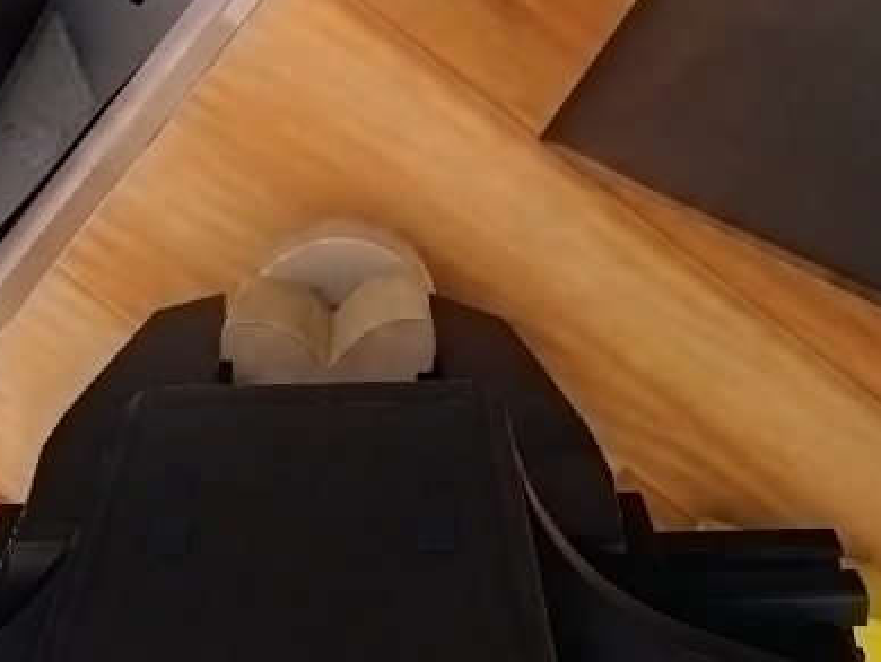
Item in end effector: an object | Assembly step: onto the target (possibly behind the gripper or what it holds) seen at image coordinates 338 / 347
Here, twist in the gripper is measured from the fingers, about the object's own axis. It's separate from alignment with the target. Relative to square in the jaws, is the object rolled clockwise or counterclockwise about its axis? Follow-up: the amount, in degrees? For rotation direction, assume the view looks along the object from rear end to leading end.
counterclockwise, 1°

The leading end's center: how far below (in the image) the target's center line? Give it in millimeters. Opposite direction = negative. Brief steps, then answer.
Leading end at (334, 367), target at (338, 347)
Gap along the axis ≈ 3.7 mm
Pushed straight on, it lands at (334, 361)
Its miss has a component of 14.0 px toward the bottom of the picture
Scale that way ≈ 7.72 px/mm
Offset = 14.0 / 7.72 = 1.8 mm
=> 1.8

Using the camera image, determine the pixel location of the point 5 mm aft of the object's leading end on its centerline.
(333, 378)

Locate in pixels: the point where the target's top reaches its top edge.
(339, 236)

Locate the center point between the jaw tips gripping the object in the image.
(333, 388)

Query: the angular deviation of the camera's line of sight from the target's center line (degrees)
11°
